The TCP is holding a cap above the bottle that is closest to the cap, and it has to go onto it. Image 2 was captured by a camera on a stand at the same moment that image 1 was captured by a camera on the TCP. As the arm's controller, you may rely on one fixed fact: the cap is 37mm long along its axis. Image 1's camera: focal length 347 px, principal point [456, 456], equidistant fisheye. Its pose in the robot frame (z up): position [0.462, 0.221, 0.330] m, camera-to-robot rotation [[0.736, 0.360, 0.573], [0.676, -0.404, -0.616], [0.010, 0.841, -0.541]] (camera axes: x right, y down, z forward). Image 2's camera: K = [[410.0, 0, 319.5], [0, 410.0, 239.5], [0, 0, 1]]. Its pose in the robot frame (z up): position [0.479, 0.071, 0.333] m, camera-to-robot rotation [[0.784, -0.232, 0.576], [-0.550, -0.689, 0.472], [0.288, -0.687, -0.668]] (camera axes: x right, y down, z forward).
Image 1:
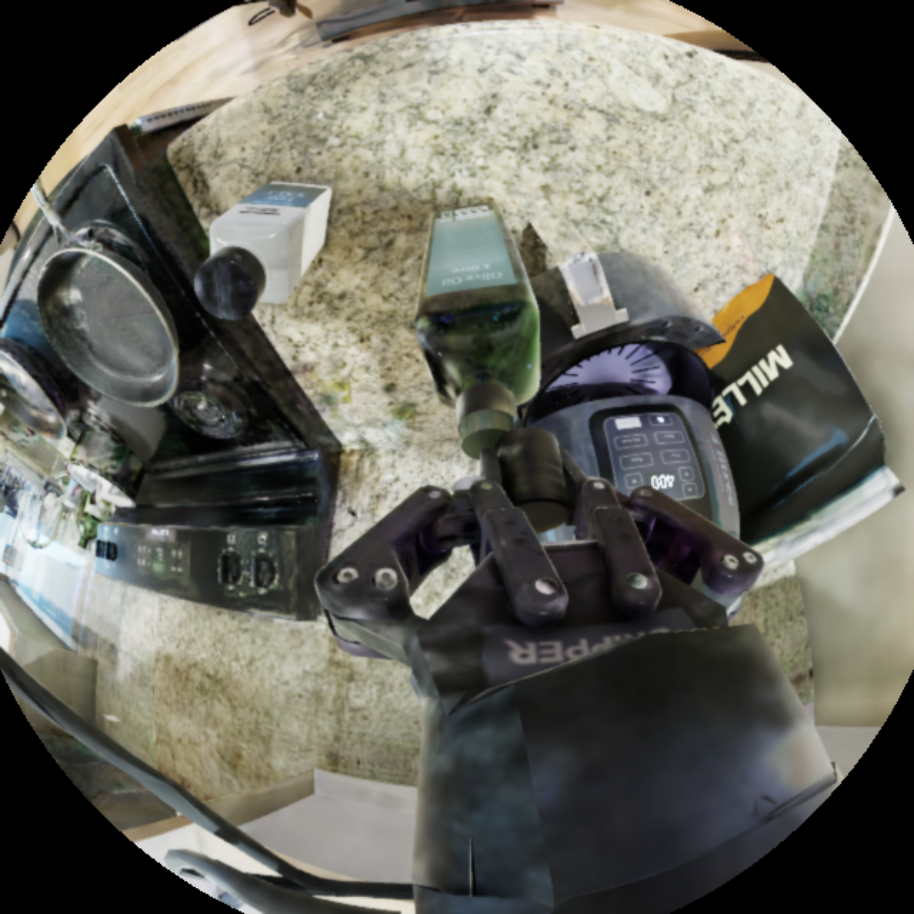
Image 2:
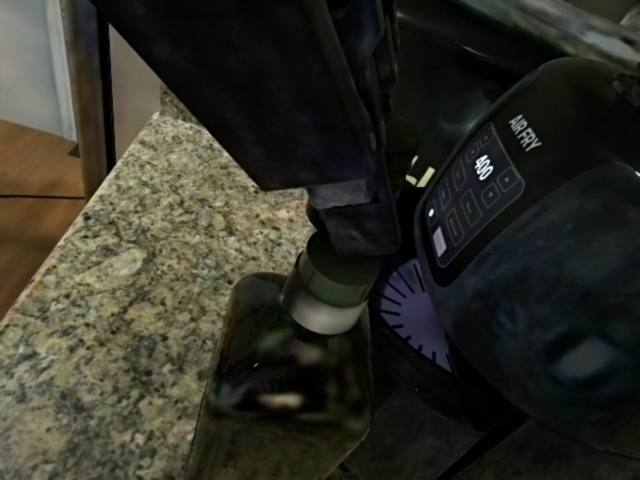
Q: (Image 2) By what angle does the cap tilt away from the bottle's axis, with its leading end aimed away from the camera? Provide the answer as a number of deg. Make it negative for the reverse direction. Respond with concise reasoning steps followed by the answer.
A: Leading end at [345, 214]
10 mm back along its center line: [352, 193]
If it were straight, that would be at [355, 194]
The difference has a component of 0.6 px towards the camera
At about 1.58 px/mm, that's 0.6 / 1.58 = 0.4 mm
Its rear end leans asin(0.4 / 10) = 2° that way, so its leading end points away from the camera
So: 2
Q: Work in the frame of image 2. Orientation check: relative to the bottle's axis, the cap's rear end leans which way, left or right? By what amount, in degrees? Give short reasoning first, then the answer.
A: Leading end at [345, 214]
10 mm back along its center line: [352, 193]
If it were straight, that would be at [355, 194]
The difference has a component of 2.3 px left
At about 2.78 px/mm, that's 2.3 / 2.78 = 0.8 mm
Its rear end leans asin(0.8 / 10) = 5° that way, so its leading end points right
So: Left, 5°
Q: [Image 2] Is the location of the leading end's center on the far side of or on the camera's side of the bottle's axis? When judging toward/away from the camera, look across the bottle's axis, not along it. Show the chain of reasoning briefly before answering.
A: Image 2: leading end at [345, 214], bottle at [343, 255]
Image 1: leading end at [525, 448], bottle at [489, 445]
Let g be the gap along the axis, d the offset away from image 2's camera, and s the offset to the right in image 2
s ≈ -5.7 mm
In image 2 it looks 14.2 mm out along the axis: 0.74 g + 0.67 d + 0.02 s = 14.2
In image 1 it looks 17.2 mm across the axis (right is positive): 0.97 d - 0.24 s = 17.2
Solving: g = 4.6 mm, d = 16.3 mm
So: Far side
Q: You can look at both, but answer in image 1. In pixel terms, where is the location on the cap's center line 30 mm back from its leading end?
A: [532, 503]
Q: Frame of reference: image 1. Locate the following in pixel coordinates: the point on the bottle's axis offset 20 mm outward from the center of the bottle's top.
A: [492, 481]
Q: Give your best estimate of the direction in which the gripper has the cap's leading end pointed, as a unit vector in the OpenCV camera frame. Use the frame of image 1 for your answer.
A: [0.02, -0.79, 0.61]
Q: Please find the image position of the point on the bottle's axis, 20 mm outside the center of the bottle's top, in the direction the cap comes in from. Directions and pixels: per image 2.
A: [364, 214]
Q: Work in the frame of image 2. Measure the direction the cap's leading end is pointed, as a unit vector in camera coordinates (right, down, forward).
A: [-0.20, 0.70, 0.69]
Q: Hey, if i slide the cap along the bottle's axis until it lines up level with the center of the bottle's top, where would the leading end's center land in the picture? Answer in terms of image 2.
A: [342, 222]
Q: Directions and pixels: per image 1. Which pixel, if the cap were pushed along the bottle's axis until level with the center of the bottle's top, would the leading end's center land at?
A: [524, 441]
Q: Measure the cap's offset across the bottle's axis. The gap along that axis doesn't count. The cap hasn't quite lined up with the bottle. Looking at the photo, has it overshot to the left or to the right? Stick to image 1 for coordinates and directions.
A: It has overshot to the right.
